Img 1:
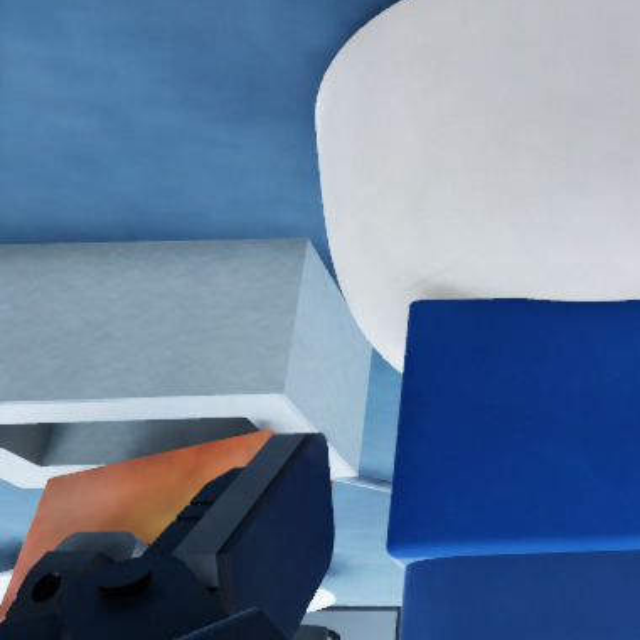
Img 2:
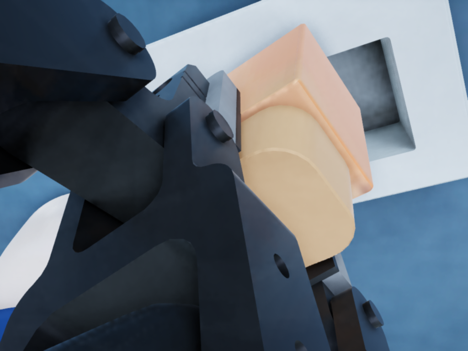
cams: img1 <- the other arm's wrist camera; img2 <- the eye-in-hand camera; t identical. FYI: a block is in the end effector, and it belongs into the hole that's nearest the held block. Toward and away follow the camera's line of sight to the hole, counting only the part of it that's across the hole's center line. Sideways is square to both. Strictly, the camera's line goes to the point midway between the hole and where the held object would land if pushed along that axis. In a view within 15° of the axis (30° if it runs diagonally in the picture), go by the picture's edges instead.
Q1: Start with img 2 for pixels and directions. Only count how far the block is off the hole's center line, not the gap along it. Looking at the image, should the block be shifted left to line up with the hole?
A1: No

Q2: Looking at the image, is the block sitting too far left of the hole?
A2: Yes

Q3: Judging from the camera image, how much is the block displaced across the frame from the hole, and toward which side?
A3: 14.9 mm toward the left

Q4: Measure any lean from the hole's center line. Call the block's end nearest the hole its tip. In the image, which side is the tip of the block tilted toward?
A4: Left

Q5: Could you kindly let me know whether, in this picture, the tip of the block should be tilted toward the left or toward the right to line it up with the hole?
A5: The tip should be tilted toward the right.

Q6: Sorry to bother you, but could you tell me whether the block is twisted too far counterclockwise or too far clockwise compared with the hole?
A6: Counterclockwise

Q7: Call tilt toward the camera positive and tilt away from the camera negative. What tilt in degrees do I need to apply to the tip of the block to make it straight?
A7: -11°

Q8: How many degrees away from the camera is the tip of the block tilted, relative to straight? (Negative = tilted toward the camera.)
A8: -11°
